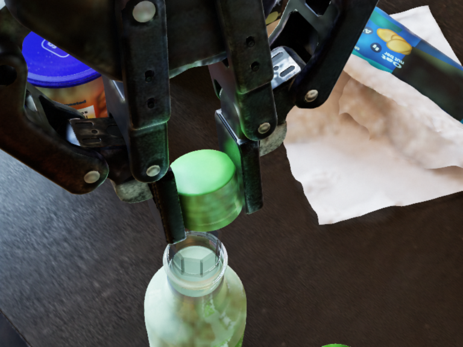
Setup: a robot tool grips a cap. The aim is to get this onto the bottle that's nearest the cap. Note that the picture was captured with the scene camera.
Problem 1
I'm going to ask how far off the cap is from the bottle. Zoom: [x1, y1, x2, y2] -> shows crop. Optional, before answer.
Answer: [140, 150, 290, 300]
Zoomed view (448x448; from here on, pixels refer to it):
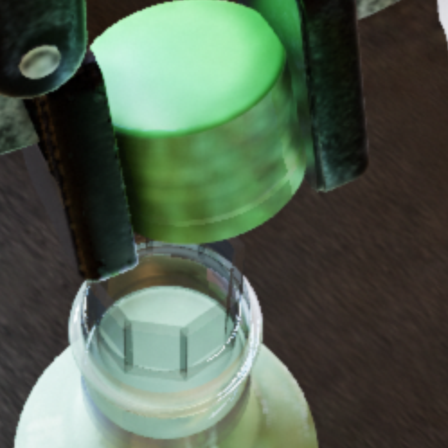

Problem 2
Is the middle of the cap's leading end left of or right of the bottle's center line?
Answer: right

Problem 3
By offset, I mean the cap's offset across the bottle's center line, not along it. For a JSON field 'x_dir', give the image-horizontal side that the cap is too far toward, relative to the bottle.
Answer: right
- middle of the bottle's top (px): [165, 264]

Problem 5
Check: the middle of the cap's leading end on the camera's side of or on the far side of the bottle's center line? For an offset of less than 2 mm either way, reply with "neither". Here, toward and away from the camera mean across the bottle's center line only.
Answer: far side

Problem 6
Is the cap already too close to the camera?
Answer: No
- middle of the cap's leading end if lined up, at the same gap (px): [165, 227]
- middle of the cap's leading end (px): [204, 171]

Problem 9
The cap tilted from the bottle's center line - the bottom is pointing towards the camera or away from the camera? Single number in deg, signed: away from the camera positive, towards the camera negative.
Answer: -17.5
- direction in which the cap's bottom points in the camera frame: [0.15, 0.76, 0.64]

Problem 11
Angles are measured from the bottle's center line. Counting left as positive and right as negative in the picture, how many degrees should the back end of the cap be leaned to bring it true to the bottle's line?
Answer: -10.7°

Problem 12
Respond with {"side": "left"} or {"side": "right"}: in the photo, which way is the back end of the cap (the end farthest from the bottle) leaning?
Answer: {"side": "left"}
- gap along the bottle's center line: 10.0 mm
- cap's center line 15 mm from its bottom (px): [183, 80]
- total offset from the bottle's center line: 9.2 mm
